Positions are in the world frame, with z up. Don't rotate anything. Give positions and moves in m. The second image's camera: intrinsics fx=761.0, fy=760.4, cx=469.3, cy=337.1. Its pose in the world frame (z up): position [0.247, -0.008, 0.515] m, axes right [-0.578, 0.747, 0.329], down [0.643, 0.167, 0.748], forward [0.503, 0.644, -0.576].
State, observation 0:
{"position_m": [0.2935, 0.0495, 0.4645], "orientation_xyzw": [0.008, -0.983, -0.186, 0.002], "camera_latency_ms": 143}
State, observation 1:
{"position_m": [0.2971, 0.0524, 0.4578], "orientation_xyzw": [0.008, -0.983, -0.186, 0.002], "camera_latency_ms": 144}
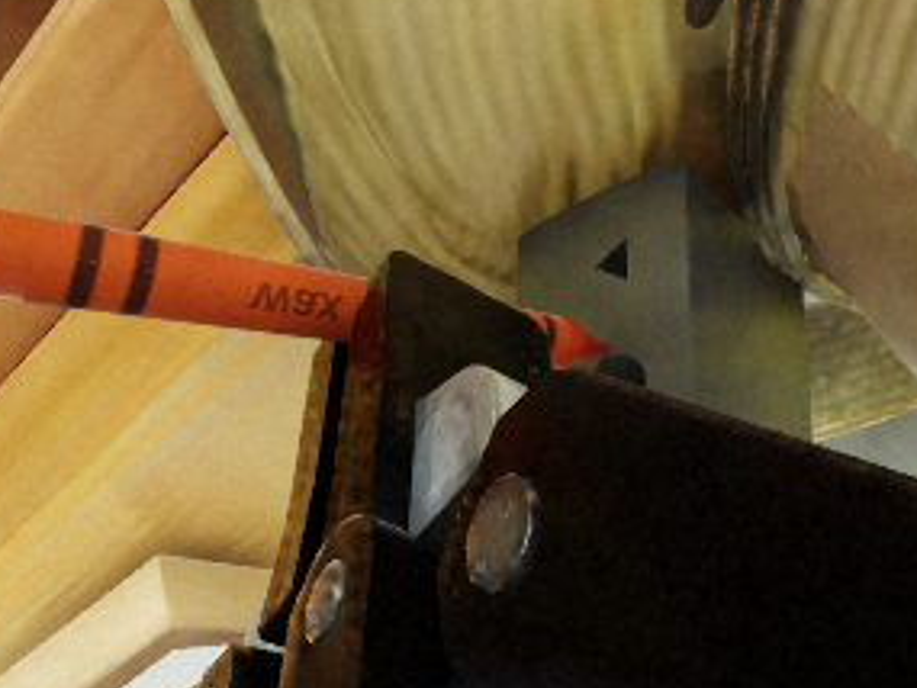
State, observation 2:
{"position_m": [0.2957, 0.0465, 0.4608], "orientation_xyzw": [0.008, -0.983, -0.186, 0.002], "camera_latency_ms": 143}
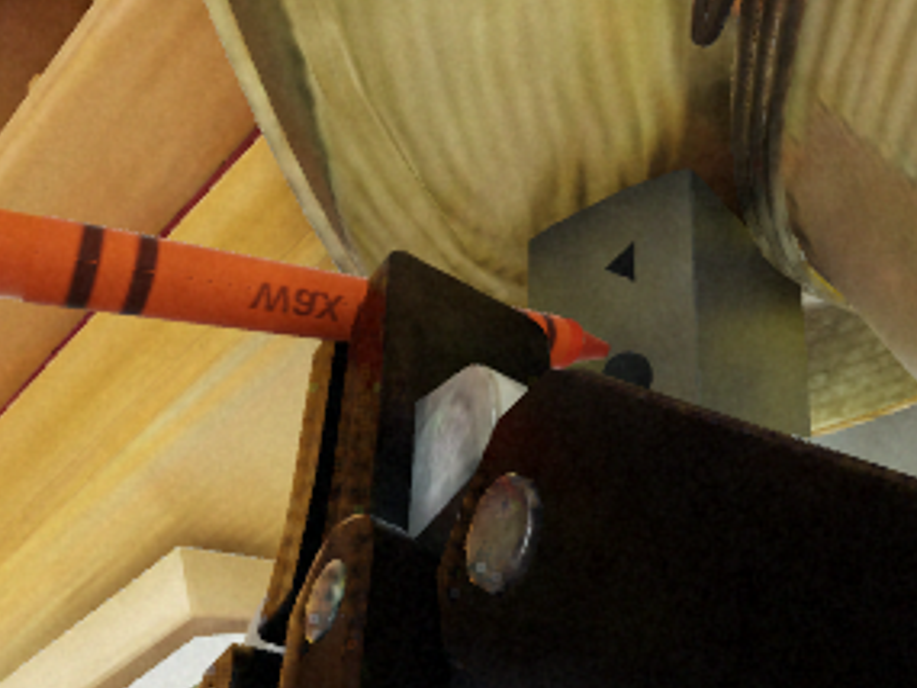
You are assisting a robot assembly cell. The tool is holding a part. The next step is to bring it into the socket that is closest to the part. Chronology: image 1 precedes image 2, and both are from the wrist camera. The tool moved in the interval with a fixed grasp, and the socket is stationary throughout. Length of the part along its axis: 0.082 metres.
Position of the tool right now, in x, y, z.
[0.2957, 0.0465, 0.4608]

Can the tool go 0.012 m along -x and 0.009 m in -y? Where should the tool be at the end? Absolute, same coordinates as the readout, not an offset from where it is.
[0.2837, 0.0375, 0.4608]

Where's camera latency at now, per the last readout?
143 ms

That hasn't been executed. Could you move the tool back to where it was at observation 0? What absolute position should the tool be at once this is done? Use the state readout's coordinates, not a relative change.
[0.2935, 0.0495, 0.4645]
